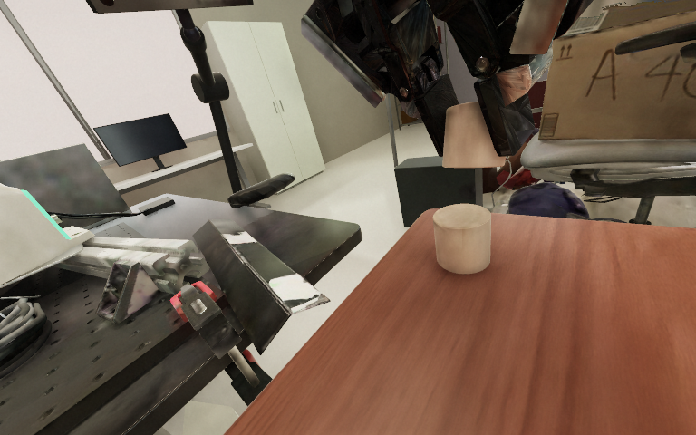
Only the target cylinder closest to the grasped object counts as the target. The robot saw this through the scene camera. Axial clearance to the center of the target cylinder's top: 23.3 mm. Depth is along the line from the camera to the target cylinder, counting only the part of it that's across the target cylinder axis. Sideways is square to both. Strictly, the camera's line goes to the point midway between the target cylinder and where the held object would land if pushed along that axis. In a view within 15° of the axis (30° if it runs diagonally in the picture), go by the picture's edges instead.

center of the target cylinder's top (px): (460, 214)
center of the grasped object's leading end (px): (471, 166)
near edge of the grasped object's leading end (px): (473, 167)
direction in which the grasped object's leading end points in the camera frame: [0.04, 0.97, 0.25]
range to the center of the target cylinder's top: 14.4 cm
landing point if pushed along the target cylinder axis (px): (473, 205)
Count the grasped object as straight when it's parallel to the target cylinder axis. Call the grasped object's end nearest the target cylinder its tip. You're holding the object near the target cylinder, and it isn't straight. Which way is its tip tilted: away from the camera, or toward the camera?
toward
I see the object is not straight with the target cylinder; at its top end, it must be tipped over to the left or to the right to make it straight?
It must be tipped to the left.
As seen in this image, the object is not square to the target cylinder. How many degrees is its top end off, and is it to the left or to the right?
6.7 degrees, to the right
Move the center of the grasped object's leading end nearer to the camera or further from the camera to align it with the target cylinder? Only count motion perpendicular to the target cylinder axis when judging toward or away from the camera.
nearer
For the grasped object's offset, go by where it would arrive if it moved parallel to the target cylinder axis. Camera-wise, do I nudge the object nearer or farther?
nearer
